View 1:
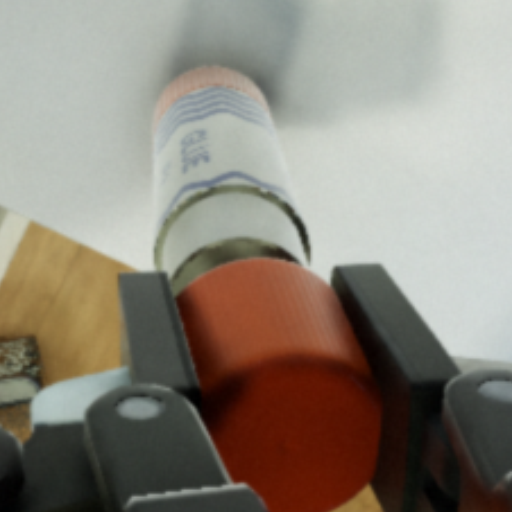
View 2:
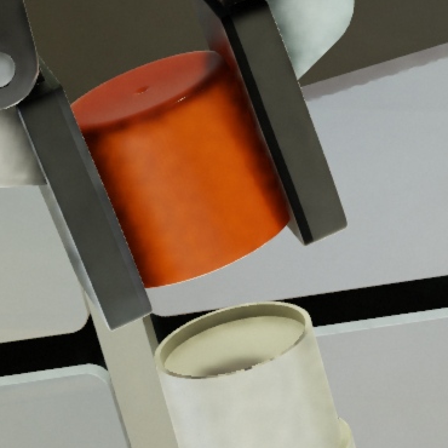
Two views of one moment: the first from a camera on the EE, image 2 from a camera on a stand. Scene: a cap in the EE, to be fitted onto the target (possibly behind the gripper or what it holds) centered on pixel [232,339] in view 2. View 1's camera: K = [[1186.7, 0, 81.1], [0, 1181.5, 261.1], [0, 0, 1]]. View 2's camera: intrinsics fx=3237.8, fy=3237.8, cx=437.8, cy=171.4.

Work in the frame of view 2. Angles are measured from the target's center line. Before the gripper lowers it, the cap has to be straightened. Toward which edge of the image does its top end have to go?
Right

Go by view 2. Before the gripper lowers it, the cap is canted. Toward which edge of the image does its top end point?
Left

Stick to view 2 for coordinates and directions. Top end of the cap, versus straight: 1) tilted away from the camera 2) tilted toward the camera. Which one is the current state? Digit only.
1

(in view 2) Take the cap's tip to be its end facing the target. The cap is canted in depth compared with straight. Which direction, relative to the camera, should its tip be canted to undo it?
Away from the camera

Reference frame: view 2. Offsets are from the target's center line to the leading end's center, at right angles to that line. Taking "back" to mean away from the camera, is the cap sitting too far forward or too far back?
too far forward

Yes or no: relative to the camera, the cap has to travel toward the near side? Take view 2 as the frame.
No

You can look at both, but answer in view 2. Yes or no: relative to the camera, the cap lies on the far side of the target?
No
